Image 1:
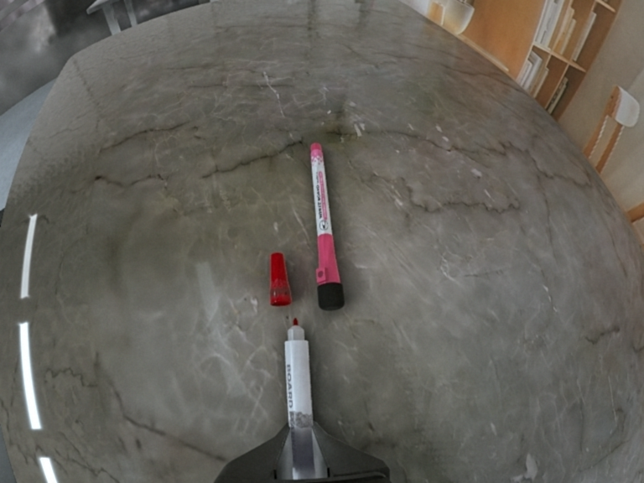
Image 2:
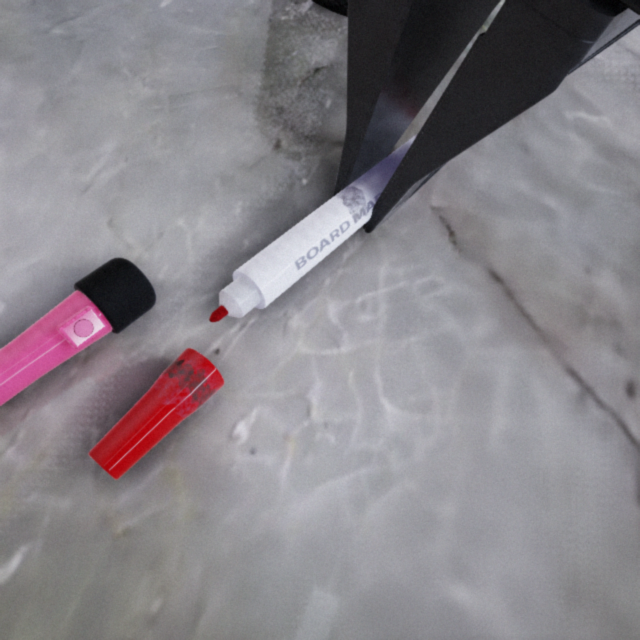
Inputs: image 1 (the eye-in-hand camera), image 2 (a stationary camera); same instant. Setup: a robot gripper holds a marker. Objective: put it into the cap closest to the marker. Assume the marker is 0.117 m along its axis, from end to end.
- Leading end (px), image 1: (295, 317)
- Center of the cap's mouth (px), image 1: (281, 303)
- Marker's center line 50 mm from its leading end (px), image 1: (299, 399)
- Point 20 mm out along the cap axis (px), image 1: (284, 335)
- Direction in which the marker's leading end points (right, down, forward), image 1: [-0.07, -0.89, 0.45]
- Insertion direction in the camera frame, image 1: [-0.13, -0.89, 0.43]
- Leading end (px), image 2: (209, 321)
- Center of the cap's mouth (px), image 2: (205, 366)
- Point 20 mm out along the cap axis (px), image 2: (254, 318)
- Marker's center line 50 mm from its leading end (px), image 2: (325, 229)
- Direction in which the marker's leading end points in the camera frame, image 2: [-0.65, 0.60, -0.46]
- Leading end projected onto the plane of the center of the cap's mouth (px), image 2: (183, 345)
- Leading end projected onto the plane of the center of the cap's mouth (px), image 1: (293, 302)
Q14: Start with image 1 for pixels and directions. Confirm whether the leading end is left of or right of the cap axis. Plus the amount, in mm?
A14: Right, 8.0 mm
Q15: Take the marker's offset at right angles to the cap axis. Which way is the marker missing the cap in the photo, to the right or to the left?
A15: It's missing it to the right.
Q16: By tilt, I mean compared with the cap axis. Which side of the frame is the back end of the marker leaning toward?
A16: Left
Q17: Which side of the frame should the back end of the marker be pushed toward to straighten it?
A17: Right
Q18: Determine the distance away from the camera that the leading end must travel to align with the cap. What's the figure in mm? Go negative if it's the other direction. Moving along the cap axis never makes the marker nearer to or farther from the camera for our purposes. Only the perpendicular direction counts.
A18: 1.9
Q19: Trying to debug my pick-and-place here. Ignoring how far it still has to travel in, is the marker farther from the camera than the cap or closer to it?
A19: Closer
